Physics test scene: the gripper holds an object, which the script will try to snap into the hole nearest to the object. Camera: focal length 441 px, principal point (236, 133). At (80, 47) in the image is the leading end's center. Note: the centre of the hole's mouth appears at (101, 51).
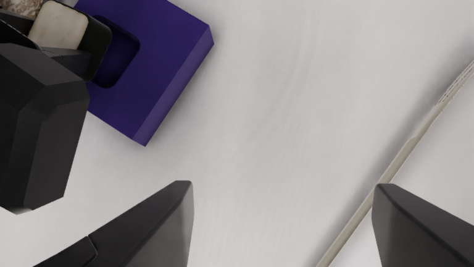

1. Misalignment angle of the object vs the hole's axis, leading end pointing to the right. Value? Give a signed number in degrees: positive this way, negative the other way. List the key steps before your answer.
Leading end at (80, 47)
20 mm back along its center line: (59, 37)
If it were straight, that would be at (67, 36)
The difference has a component of 8.2 px to the left
At about 1.6 px/mm, that's 8.2 / 1.6 = 5.1 mm
Its top leans asin(5.1 / 20) = 15° that way, so its leading end points to the right
Answer: 15
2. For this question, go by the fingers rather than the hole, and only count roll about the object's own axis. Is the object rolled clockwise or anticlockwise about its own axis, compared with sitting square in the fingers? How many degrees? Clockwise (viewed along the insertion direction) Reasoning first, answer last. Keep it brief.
Across its leading end, its midline runs from (67, 75) to (93, 20)
Square in the fingers, that would run from (65, 73) to (95, 21)
So it's rolled about 6° anticlockwise
Answer: Anticlockwise, 6°
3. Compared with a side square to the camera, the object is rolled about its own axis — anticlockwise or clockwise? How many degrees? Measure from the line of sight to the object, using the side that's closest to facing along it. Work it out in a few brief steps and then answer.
Across its leading end, its midline runs from (67, 75) to (93, 20)
Square to the camera, that would run from (67, 75) to (93, 20)
So it's rolled about 0°
Answer: 0°
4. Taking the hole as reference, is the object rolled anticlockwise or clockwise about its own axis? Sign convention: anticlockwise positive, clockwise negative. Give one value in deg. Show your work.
Across its leading end, its midline runs from (67, 75) to (93, 20)
Matched to the hole, that would run from (65, 74) to (95, 21)
So it's rolled about 5° anticlockwise
Answer: 5
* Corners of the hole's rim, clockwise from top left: (94, 10), (144, 41), (109, 92), (58, 60)
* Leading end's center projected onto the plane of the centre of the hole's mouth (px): (85, 52)
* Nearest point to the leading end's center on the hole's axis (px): (96, 46)
